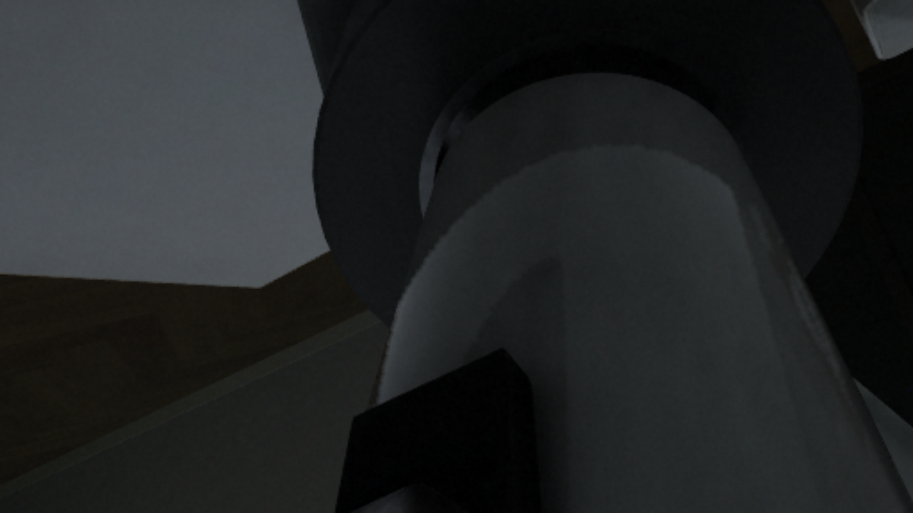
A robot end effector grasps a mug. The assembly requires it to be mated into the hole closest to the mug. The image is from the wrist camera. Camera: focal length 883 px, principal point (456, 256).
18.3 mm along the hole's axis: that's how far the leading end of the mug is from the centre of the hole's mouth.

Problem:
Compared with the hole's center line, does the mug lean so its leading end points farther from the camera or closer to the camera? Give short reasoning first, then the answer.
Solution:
Leading end at (588, 215)
50 mm back along its center line: (599, 376)
If it were straight, that would be at (624, 365)
The difference has a component of 6.4 px farther from the camera
At about 4.23 px/mm, that's 6.4 / 4.23 = 1.5 mm
Its rear end leans asin(1.5 / 50) = 2° that way, so its leading end points closer to the camera
=> Closer

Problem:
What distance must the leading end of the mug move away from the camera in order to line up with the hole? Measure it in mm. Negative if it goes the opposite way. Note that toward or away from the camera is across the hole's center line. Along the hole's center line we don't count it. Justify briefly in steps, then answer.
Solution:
Leading end at (588, 215), hole at (584, 189)
Gap along the axis ≈ 18.3 mm
Pushed straight in, it lands at (578, 175)
Its miss has a component of 14.4 px closer to the camera
Scale that way ≈ 3.58 px/mm
Offset = 14.4 / 3.58 = 4.0 mm
=> 4.0

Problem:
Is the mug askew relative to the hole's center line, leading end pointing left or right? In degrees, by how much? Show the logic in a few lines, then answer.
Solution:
Leading end at (588, 215)
50 mm back along its center line: (599, 376)
If it were straight, that would be at (624, 365)
The difference has a component of 26.9 px left
At about 5.73 px/mm, that's 26.9 / 5.73 = 4.7 mm
Its rear end leans asin(4.7 / 50) = 5° that way, so its leading end points right
=> Right, 5°

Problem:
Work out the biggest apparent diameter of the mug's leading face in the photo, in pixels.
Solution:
319 px

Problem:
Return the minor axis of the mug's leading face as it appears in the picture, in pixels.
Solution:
261 px

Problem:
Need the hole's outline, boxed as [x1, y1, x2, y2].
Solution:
[434, 45, 737, 307]

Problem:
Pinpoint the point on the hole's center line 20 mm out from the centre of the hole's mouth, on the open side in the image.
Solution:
(595, 233)

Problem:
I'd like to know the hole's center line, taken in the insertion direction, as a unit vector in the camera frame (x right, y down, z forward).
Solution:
[0.00, -0.56, 0.83]

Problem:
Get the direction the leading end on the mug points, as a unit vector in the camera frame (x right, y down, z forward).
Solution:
[0.08, -0.61, 0.79]
